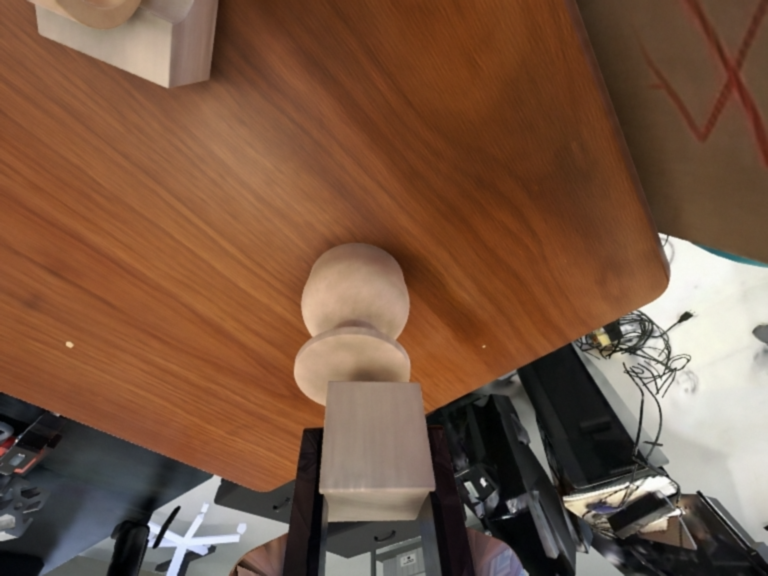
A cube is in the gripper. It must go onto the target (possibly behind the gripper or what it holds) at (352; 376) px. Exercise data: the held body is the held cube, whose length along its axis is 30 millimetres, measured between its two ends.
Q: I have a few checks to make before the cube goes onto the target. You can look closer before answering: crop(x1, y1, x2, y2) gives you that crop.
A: crop(260, 270, 530, 540)
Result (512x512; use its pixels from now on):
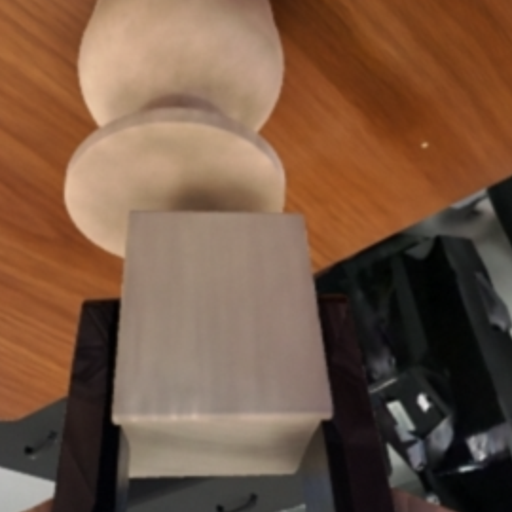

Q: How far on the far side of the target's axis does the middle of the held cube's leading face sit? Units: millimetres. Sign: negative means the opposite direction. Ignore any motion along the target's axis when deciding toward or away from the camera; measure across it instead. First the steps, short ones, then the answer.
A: Leading end at (209, 253), target at (175, 202)
Gap along the axis ≈ 9.4 mm
Pushed straight on, it lands at (209, 210)
Its miss has a component of 7.4 px away from the camera
Scale that way ≈ 3.49 px/mm
Offset = 7.4 / 3.49 = 2.1 mm
So: 2.1

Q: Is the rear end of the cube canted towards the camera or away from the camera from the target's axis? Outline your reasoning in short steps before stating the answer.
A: If it were straight, the cube would be seen about 55° from end-on
It's seen about 62° from end-on
Its rear end leans 62 - 55 = 7° away from the camera, so its leading end points towards the camera
So: away

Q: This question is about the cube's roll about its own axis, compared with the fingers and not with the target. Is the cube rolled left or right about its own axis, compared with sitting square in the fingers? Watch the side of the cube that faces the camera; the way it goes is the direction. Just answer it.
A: right

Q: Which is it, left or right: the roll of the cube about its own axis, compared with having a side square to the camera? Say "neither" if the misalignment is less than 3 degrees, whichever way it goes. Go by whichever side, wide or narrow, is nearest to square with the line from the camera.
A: right

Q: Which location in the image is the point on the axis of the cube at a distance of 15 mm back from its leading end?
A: (210, 342)

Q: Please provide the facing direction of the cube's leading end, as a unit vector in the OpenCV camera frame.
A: [-0.04, -0.68, 0.73]

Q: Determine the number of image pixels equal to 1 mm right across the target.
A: 5.4

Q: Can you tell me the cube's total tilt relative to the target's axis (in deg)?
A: 7
